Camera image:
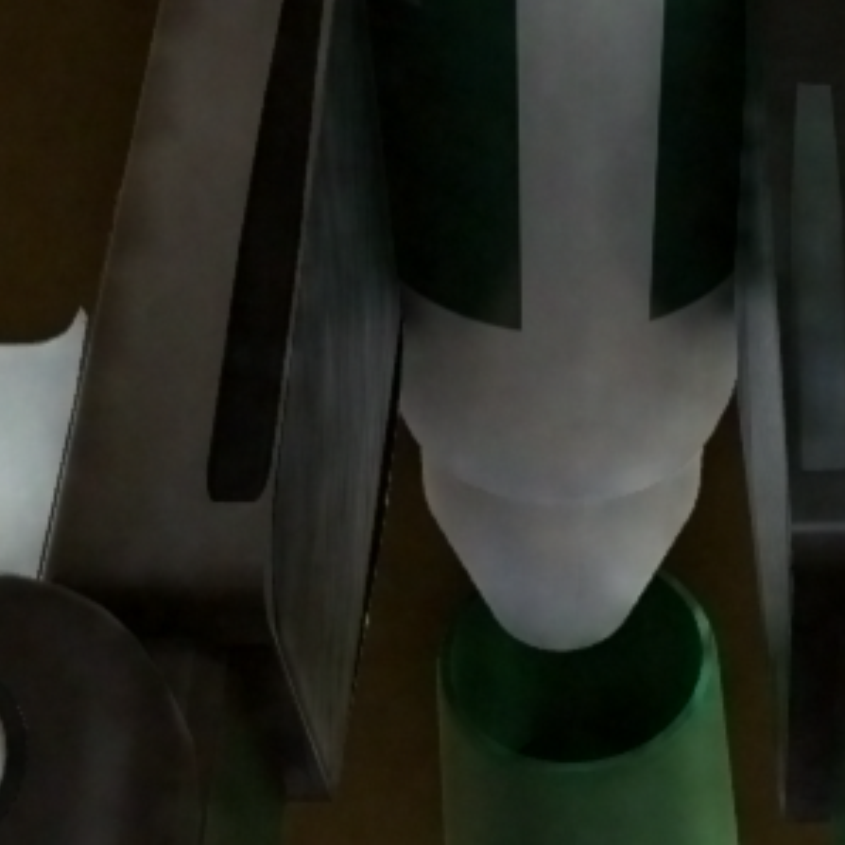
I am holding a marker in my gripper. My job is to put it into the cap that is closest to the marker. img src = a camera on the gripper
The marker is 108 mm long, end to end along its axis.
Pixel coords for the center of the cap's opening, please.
[576, 653]
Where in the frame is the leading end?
[561, 591]
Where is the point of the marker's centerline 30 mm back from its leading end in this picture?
[564, 170]
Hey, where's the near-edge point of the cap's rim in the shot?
[585, 763]
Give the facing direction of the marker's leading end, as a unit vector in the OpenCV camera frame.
[-0.04, 0.76, 0.65]
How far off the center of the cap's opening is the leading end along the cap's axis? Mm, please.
5.4 mm
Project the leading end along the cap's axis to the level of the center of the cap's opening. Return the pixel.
[566, 651]
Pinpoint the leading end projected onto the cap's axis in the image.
[572, 593]
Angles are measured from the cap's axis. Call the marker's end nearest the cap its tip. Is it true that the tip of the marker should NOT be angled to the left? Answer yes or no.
yes
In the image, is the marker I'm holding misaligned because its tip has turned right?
No
